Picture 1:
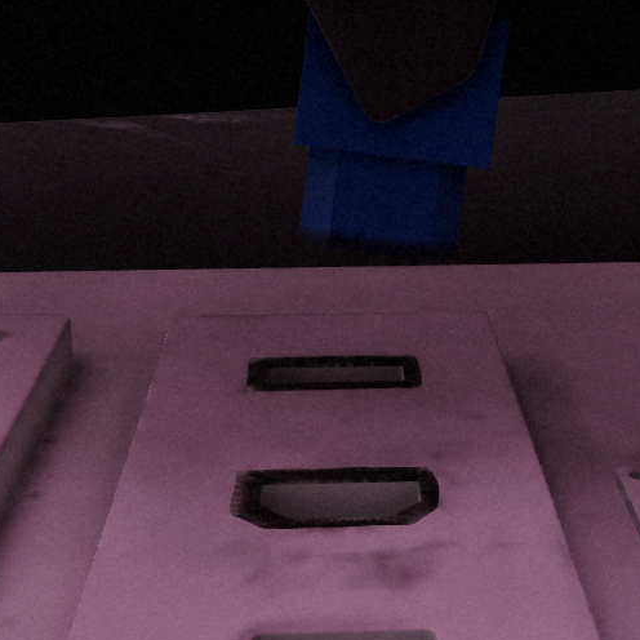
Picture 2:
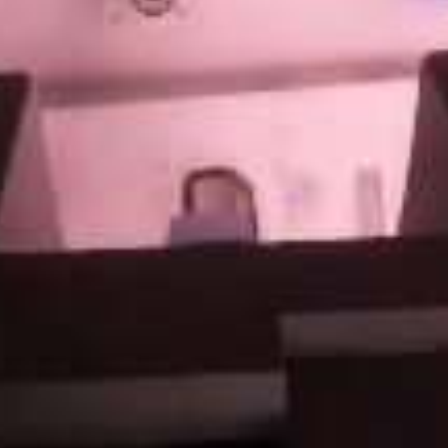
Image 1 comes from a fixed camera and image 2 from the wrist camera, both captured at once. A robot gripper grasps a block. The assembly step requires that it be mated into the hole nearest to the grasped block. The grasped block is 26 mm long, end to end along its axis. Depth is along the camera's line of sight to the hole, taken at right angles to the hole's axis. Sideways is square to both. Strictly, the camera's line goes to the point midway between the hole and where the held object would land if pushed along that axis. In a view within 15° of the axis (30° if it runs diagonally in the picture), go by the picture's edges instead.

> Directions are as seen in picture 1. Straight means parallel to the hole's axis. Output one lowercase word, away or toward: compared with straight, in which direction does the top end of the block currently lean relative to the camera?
away
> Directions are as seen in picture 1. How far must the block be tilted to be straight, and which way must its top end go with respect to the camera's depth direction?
7.2 degrees, top end toward the camera
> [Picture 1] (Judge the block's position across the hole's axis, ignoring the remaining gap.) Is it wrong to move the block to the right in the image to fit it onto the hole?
Yes
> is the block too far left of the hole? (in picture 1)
no
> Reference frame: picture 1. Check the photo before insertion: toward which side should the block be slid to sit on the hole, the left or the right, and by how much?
The left, 4.3 mm
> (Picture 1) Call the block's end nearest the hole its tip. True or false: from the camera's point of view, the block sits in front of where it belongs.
False
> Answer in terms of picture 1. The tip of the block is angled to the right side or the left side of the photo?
It is angled to the left side.
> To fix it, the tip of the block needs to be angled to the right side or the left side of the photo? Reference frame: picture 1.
It needs to be angled to the right side.
